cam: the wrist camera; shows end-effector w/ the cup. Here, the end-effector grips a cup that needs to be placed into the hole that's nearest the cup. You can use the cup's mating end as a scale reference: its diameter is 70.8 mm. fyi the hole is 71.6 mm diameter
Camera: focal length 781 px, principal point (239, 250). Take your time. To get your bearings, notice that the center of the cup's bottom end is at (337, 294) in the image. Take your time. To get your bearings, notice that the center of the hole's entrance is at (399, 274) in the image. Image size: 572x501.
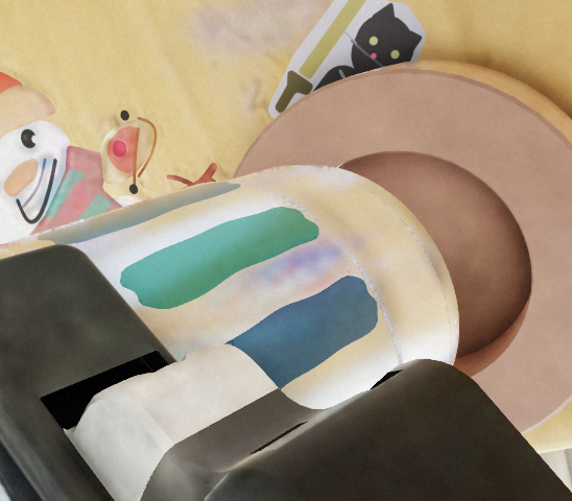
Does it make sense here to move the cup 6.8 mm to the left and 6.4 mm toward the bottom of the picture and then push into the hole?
No. That move goes the wrong way. Swing the cup's rear end 18 degrees to the right and 6 degrees toward the top of the picture, pivoting on its leading end. Move the cup 6.8 mm to the right and 6.4 mm toward the bottom of the picture. Then slide it straight in.
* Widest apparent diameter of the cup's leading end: 272 px
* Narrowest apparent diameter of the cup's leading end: 202 px
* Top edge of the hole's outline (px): (407, 151)
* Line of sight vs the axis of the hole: 22 degrees
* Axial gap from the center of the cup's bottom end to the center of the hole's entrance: 39.3 mm
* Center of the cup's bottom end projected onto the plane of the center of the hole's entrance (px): (376, 250)
